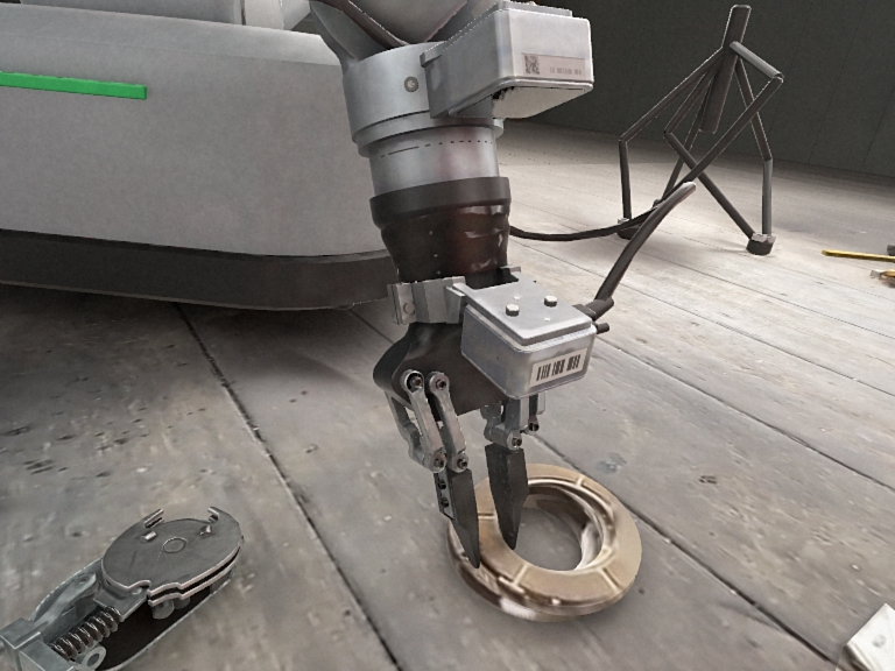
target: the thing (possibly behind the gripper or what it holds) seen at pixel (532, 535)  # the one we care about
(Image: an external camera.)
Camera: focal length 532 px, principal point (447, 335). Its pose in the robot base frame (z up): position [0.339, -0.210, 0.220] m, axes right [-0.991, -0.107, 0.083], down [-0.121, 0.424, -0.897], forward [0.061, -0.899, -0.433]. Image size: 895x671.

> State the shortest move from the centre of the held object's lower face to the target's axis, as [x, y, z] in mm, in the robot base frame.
[8.5, -1.9, 0.0]
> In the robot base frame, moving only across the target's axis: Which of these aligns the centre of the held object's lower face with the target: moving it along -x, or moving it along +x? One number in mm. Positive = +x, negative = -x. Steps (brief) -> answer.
Move right ≈ -8.7 mm, along [-0.98, 0.20, 0.00]
Move farther from the camera ≈ 0.2 mm, along [-0.20, -0.98, 0.00]
x: -8.7 × -0.98 + 0.2 × -0.2 = 8.5 mm
Answer: 8.5
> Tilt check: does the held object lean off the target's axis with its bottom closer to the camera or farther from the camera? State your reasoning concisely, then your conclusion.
Bottom at (548, 533)
10 mm back along its center line: (550, 521)
If it were straight, that would be at (551, 520)
The difference has a component of 0.8 px closer to the camera
At about 1.21 px/mm, that's 0.8 / 1.21 = 0.7 mm
Its top leans asin(0.7 / 10) = 4° that way, so its bottom points farther from the camera
Answer: Farther
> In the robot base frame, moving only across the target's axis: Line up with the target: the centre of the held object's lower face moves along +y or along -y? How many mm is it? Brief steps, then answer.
Move right ≈ -8.7 mm, along [-0.98, 0.20, 0.00]
Move farther from the camera ≈ 0.2 mm, along [-0.20, -0.98, 0.00]
y: -8.7 × 0.2 + 0.2 × -0.98 = -1.9 mm
Answer: -y, 1.9 mm
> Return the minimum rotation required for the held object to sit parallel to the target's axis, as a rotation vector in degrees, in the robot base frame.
[4, -1, 0]
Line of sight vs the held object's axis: 42°
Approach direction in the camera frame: [-0.08, 0.90, 0.43]
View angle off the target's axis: 45°
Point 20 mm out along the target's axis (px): (537, 510)
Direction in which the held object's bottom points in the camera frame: [-0.05, 0.87, 0.49]
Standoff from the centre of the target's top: 5.5 mm
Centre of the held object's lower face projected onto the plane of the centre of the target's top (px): (546, 539)
